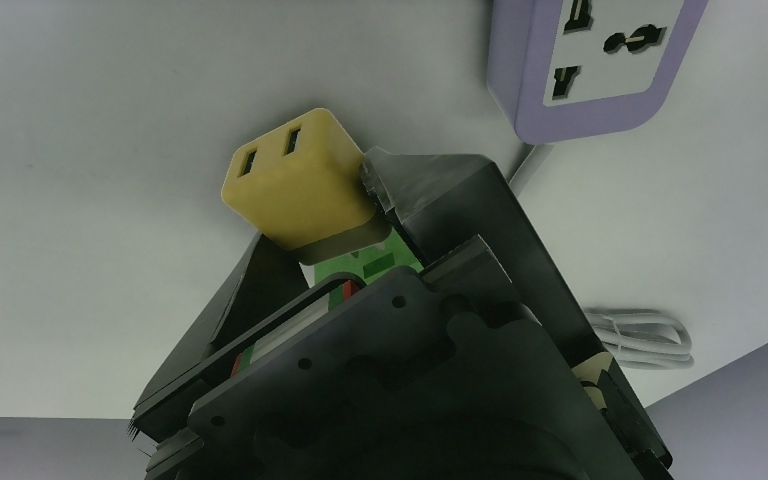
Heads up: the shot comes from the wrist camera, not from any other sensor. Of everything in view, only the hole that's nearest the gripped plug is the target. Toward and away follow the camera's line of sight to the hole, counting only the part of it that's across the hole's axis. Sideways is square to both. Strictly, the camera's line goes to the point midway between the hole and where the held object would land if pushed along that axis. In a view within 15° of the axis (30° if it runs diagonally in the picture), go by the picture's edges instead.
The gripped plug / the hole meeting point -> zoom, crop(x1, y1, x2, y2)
crop(300, 150, 440, 290)
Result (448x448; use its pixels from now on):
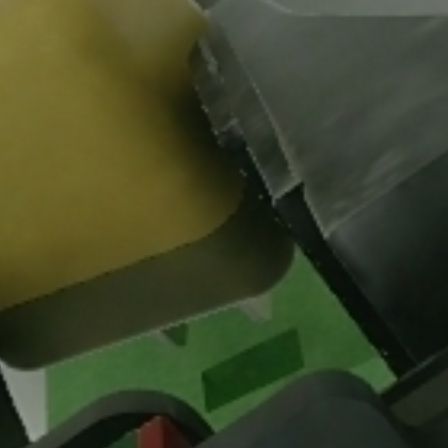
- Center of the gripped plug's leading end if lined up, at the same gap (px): (216, 335)
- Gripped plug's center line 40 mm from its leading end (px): (36, 135)
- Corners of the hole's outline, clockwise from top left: (201, 371), (296, 325), (304, 367), (206, 413)
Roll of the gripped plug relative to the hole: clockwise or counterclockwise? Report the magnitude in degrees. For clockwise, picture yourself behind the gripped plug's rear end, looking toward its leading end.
Clockwise, 10°
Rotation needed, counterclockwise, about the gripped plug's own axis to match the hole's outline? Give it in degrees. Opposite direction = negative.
10
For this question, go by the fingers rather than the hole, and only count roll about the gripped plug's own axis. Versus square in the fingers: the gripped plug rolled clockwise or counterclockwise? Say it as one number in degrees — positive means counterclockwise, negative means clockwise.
-21
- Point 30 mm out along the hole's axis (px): (122, 244)
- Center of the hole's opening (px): (251, 369)
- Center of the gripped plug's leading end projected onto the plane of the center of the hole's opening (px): (259, 357)
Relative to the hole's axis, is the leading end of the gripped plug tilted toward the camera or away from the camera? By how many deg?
Away, 1°
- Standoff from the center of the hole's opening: 9 mm
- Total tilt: 1°
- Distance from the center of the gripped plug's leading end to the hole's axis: 2 mm
